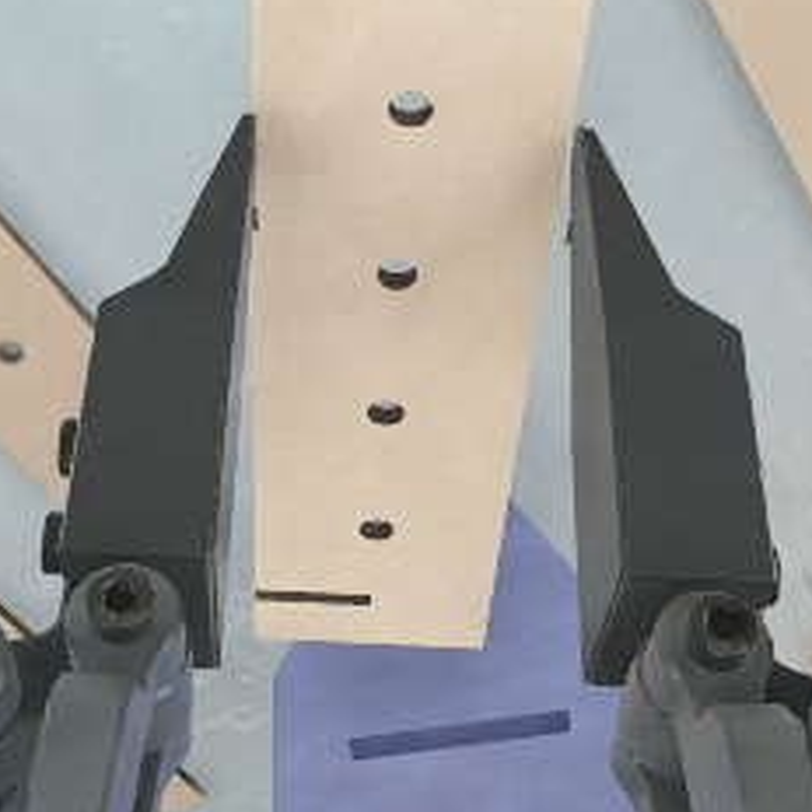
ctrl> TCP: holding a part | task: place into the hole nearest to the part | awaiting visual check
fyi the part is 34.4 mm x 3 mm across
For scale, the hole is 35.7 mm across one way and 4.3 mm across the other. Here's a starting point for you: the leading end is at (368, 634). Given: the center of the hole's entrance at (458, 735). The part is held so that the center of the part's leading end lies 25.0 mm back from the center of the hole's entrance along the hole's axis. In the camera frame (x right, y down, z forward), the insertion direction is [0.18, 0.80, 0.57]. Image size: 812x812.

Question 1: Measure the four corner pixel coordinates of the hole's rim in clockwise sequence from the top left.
(347, 739), (568, 709), (572, 731), (348, 761)

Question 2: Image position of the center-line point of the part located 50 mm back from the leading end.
(386, 415)

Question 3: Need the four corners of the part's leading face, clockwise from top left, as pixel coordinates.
(256, 620), (481, 631), (482, 648), (255, 637)

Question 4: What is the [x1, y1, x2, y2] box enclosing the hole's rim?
[347, 709, 572, 761]

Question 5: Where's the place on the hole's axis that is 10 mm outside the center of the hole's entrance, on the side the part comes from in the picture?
(450, 695)

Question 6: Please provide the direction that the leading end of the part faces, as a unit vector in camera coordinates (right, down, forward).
[-0.03, 0.73, 0.68]

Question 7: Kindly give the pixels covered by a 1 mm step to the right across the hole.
6.3

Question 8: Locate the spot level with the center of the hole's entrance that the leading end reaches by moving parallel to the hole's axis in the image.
(393, 738)

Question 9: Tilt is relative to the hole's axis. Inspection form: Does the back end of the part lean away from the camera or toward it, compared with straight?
The back end leans 9° toward the camera.

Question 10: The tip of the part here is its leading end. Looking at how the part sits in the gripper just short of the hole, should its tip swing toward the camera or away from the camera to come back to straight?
Its tip should swing 9° toward the camera.

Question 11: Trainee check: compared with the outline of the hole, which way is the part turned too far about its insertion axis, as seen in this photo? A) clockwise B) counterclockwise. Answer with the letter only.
A

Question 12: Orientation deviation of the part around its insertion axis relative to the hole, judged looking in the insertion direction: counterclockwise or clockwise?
clockwise

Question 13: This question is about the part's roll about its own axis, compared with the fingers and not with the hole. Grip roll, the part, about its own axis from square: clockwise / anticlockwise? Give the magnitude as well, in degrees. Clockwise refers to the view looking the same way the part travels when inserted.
0°

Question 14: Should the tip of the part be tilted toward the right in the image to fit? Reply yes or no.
yes

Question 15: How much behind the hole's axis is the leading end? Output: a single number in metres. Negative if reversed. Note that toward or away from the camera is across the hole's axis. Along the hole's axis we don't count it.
0.002

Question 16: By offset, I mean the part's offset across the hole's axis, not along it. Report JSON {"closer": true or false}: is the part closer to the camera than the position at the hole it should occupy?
{"closer": false}
